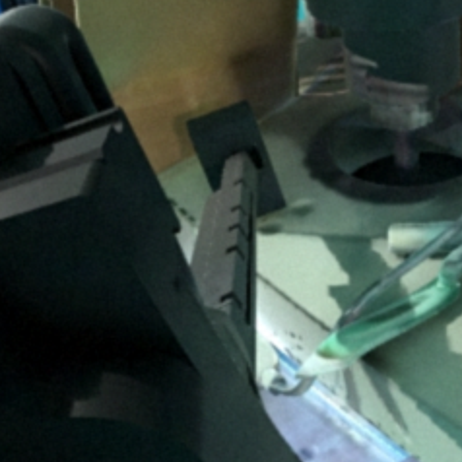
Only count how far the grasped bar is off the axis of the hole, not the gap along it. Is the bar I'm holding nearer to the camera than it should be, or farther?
It's nearer than it should be.
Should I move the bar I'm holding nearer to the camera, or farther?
I should move it farther.
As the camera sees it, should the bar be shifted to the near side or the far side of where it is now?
the far side
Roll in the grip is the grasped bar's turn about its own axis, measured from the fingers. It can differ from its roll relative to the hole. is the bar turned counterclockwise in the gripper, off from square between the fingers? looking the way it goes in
yes
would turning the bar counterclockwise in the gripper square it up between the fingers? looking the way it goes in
no
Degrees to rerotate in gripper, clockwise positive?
+9°
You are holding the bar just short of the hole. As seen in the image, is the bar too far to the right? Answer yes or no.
No
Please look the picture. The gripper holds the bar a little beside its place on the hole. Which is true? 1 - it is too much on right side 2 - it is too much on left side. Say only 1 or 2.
2
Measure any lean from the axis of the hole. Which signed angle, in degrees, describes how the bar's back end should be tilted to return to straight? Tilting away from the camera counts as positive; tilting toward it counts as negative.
+18°
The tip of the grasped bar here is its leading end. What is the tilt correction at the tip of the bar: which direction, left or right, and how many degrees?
Left, 6°
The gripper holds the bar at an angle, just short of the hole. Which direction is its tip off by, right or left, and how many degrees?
Right, 6 degrees
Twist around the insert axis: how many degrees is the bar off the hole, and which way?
12°, counterclockwise
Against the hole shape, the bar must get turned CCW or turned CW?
CW
